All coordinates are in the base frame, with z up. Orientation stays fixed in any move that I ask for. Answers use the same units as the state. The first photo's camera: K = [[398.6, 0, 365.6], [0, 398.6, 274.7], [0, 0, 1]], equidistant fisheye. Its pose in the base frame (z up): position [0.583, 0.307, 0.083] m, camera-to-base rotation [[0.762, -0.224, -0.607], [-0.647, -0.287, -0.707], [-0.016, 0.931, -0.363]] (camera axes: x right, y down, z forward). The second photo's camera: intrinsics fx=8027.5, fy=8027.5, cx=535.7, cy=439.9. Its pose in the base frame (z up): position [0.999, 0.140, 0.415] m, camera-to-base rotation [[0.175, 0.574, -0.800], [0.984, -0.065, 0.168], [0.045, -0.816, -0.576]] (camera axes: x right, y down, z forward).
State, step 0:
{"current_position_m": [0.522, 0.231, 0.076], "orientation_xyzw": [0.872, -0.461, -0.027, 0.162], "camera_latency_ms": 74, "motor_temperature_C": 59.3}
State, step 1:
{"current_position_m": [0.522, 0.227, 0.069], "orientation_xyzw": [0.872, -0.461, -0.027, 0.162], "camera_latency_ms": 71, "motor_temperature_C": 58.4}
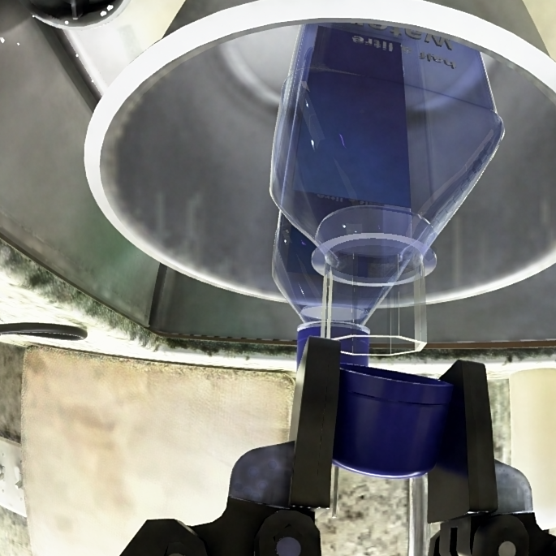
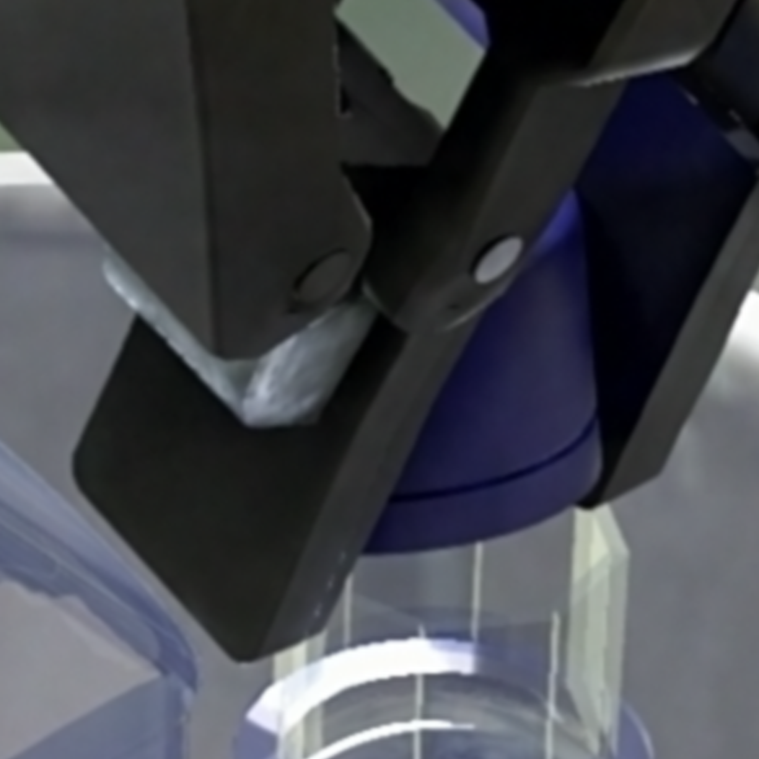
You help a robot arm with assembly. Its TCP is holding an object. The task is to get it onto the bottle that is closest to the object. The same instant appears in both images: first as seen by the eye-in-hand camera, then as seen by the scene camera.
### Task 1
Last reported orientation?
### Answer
[0.872, -0.461, -0.027, 0.162]
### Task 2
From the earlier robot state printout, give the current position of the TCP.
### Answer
[0.522, 0.227, 0.069]
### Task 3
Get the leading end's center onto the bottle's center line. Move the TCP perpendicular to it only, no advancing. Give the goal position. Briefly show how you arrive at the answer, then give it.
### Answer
Now at [0.522, 0.227, 0.069]
Move by [-0.001, 0.005, 0.000]
x: 0.522 - 0.001 = 0.521
y: 0.227 + 0.005 = 0.232
z: 0.069 + 0.000 = 0.069
So: [0.521, 0.232, 0.069]
